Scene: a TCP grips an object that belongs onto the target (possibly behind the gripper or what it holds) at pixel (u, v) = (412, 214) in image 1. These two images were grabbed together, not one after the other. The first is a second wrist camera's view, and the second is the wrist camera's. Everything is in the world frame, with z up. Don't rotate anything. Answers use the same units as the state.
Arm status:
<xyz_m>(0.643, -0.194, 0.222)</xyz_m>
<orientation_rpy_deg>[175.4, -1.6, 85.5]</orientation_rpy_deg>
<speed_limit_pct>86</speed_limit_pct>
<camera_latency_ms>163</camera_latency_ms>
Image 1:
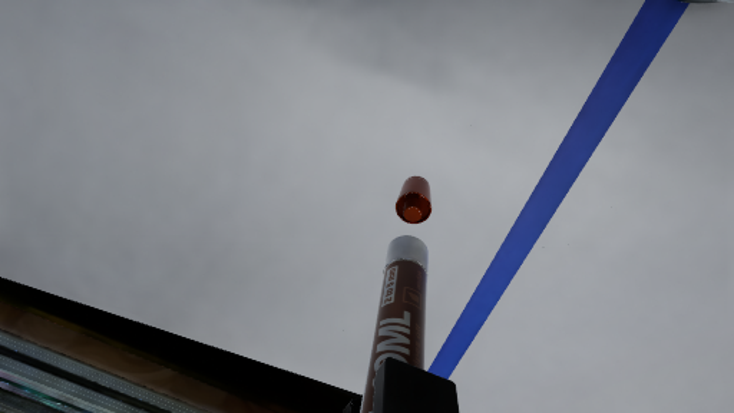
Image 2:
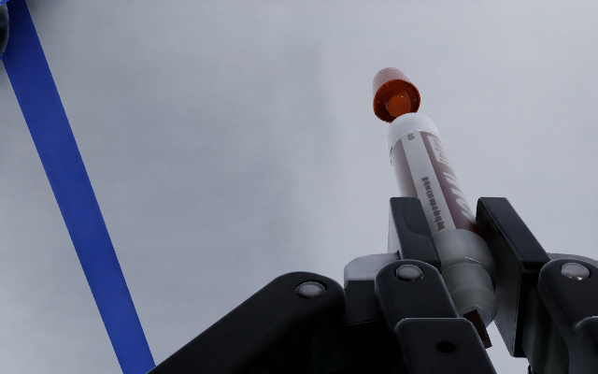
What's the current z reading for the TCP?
0.222 m
